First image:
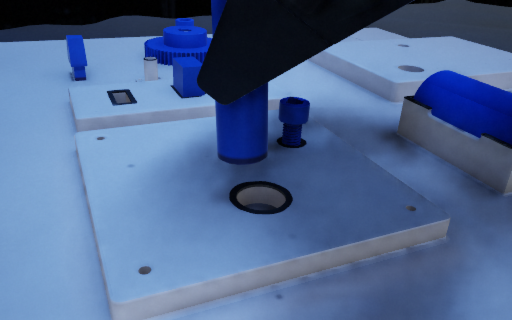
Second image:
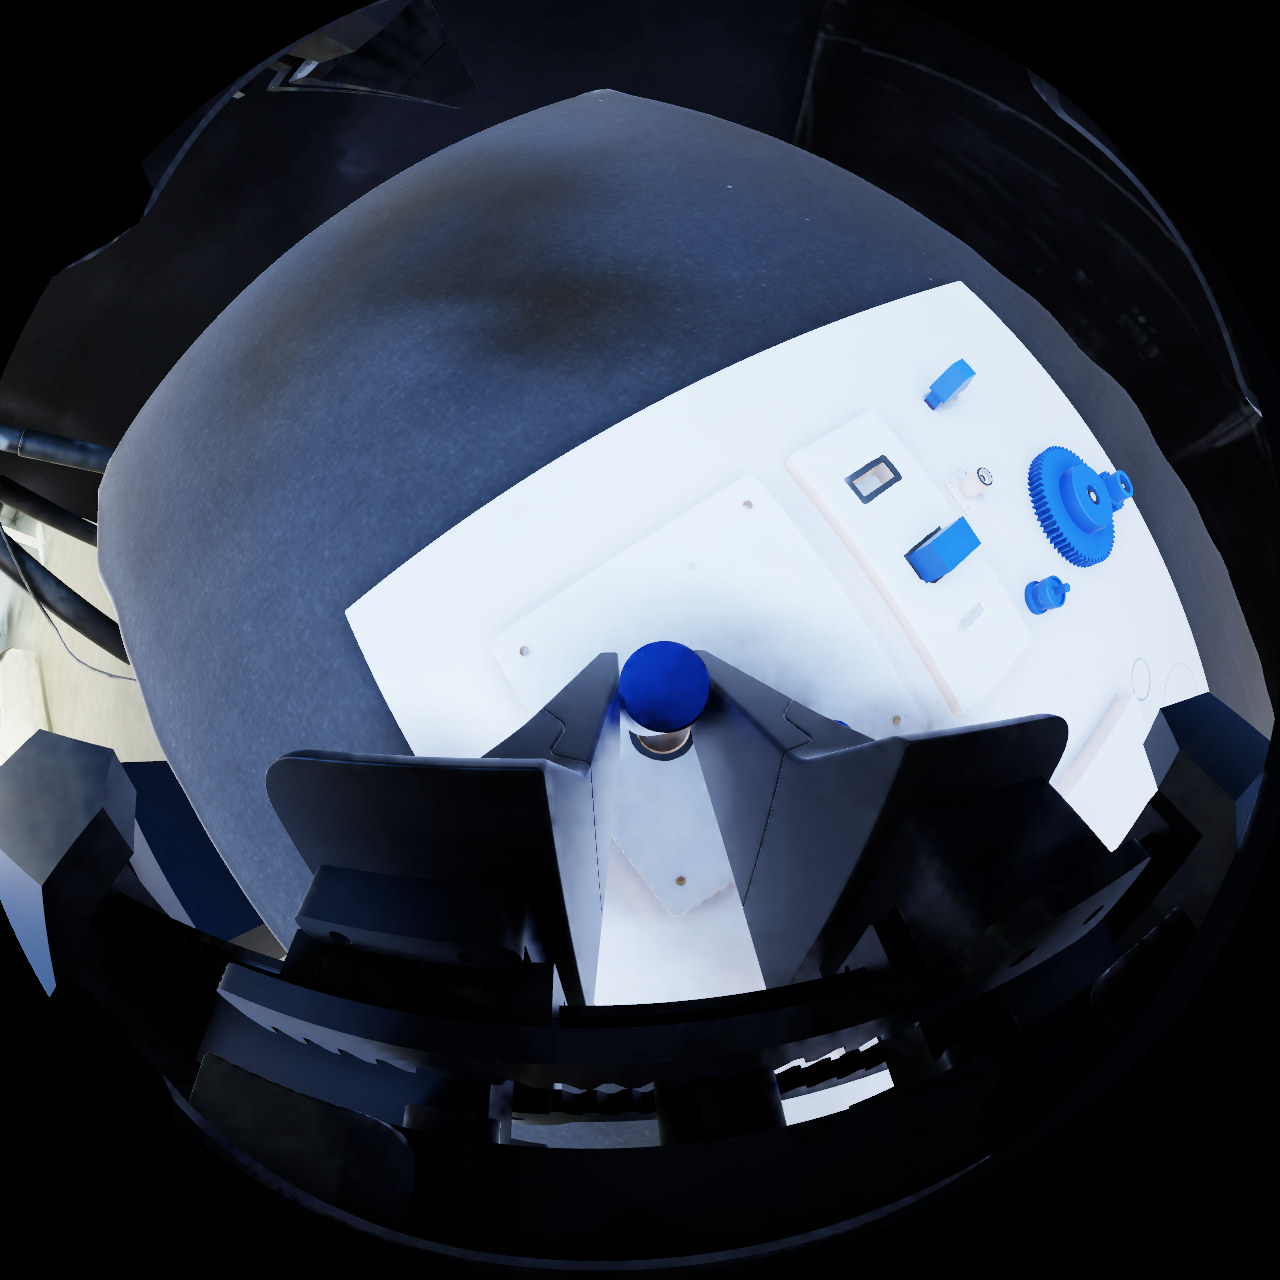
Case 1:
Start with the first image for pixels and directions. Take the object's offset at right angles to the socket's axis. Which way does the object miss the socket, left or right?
left
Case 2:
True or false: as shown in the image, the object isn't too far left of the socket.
False
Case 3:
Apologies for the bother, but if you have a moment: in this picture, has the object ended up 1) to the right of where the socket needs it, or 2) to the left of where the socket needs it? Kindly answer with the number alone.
2
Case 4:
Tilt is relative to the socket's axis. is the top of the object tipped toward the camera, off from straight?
no
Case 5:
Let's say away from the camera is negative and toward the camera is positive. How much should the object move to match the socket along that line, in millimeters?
-4.0 mm
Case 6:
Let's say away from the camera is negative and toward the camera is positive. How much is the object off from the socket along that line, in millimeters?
+4.0 mm
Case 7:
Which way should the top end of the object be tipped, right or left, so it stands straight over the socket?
It should be tipped right.
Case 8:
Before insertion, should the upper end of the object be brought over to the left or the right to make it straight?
right
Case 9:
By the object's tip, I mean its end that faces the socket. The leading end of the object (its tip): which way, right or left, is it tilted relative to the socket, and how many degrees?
Right, 3°
